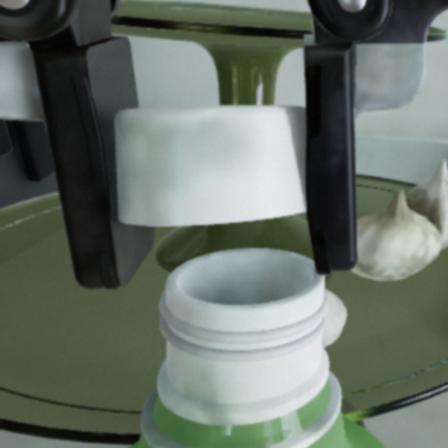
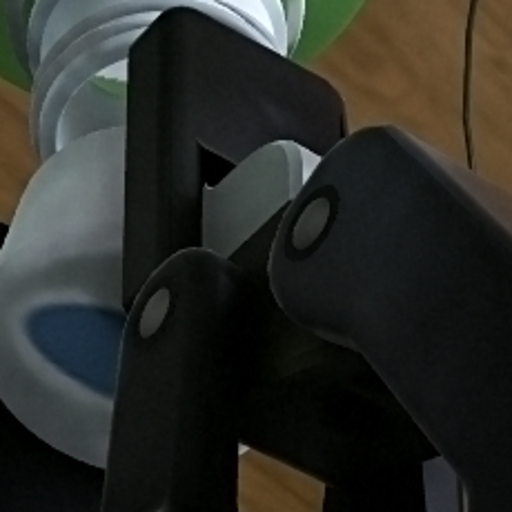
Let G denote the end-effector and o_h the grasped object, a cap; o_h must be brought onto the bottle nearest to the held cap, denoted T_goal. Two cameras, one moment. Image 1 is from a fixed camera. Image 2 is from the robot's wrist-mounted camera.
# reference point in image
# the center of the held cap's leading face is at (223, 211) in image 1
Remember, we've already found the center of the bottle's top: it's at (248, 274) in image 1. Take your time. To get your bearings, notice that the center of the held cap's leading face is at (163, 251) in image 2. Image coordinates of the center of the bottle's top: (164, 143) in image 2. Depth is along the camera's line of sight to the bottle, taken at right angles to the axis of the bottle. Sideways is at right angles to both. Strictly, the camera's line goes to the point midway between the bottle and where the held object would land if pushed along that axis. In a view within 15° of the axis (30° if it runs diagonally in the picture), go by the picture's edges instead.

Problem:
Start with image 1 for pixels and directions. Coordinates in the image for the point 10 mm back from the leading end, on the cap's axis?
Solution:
(220, 151)
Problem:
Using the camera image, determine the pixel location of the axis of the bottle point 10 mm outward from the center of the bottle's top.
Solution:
(248, 220)
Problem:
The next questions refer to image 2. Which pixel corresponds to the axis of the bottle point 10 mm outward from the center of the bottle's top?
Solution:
(167, 204)
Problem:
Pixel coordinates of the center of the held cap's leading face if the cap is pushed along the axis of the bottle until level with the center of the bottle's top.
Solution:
(159, 175)
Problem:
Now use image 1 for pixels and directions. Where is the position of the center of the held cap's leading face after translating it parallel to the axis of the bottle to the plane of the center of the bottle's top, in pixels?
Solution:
(223, 280)
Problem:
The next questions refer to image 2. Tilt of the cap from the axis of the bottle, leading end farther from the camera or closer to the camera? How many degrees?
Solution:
4 degrees farther
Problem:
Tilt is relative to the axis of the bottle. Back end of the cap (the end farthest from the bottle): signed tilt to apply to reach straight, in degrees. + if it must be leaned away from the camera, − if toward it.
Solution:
4°
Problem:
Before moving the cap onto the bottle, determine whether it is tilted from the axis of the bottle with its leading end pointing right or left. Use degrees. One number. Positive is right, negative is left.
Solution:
+12
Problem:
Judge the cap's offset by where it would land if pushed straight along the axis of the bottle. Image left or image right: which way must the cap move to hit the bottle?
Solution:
Image right
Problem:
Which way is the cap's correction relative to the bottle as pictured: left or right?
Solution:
Right
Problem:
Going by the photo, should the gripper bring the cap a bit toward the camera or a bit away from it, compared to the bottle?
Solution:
A bit toward the camera, 4.2 mm.
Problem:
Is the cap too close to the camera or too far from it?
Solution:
Too far
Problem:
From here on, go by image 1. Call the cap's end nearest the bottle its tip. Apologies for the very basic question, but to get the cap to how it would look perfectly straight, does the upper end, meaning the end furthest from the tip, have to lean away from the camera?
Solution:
No
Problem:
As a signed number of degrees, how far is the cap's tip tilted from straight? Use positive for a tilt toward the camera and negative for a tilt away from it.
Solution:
+12°
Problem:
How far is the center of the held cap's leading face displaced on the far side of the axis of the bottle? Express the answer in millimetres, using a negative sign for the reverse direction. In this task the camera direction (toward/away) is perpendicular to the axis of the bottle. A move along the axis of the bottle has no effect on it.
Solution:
-1.6
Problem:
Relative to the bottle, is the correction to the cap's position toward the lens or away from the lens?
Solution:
Away from the lens
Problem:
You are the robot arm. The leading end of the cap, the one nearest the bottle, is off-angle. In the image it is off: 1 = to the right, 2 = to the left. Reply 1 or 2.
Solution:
1
